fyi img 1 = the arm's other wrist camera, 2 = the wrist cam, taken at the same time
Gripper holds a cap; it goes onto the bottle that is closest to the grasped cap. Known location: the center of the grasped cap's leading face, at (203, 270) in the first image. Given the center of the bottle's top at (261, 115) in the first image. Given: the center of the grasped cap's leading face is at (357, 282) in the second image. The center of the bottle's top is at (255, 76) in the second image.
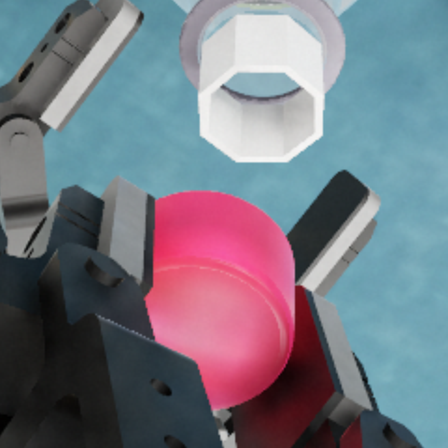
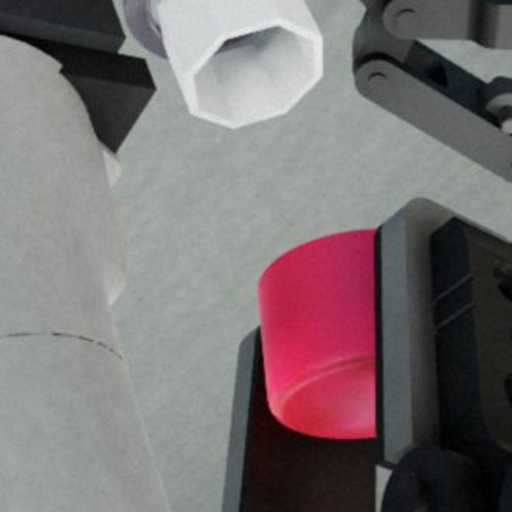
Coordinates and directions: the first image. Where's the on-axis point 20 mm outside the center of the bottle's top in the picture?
(259, 188)

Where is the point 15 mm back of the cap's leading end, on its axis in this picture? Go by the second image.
(372, 375)

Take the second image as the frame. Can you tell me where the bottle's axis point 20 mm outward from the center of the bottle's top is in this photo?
(298, 170)

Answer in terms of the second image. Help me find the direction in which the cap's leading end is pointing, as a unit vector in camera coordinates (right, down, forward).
[-0.10, -0.83, 0.55]

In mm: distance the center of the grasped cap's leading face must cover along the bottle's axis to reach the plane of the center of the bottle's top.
36 mm

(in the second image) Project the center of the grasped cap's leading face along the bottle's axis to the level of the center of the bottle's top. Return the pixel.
(277, 106)

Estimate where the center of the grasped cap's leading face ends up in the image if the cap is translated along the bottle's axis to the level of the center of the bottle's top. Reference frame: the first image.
(212, 129)

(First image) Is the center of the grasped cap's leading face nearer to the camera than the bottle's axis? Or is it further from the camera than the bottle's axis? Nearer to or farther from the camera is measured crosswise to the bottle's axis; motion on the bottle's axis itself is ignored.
Further

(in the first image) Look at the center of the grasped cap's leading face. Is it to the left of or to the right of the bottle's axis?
Left

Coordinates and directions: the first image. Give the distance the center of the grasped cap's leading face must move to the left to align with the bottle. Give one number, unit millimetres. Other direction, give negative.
-9

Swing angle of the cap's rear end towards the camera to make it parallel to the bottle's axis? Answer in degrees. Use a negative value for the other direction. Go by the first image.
-14

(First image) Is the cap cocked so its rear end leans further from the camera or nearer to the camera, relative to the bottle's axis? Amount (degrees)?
Nearer, 14°

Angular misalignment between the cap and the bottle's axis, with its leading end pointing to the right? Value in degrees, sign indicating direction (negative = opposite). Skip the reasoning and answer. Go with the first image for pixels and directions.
2

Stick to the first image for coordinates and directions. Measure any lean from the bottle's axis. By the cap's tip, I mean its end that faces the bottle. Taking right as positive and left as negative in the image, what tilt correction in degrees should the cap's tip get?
-2°
